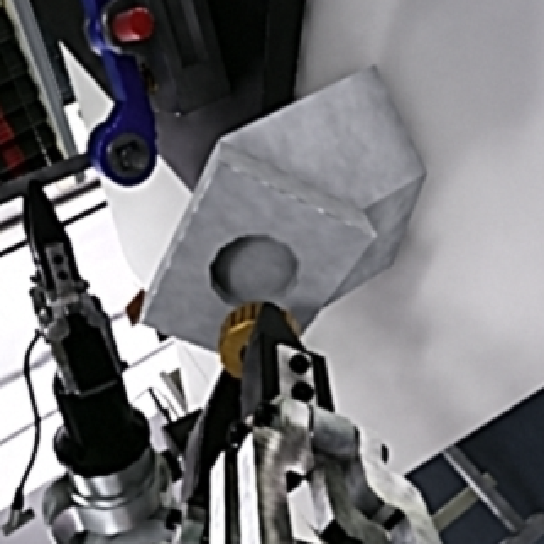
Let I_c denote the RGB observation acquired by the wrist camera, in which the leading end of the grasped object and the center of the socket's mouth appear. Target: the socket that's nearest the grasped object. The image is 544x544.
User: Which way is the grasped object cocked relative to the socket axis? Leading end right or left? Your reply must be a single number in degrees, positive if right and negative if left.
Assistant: +3
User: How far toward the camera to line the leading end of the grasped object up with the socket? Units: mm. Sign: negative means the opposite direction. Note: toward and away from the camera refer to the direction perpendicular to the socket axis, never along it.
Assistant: +14
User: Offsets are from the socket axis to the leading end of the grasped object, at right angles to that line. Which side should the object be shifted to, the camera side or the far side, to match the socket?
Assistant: The camera side, 14 mm.
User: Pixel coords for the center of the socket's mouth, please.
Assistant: (254, 274)
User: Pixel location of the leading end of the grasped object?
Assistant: (259, 334)
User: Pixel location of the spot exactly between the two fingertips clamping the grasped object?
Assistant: (251, 331)
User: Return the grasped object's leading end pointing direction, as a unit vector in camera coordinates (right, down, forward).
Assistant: [0.08, -0.58, 0.81]
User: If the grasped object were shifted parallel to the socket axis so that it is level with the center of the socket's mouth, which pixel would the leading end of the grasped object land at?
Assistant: (257, 305)
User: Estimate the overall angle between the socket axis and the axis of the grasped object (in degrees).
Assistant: 4°
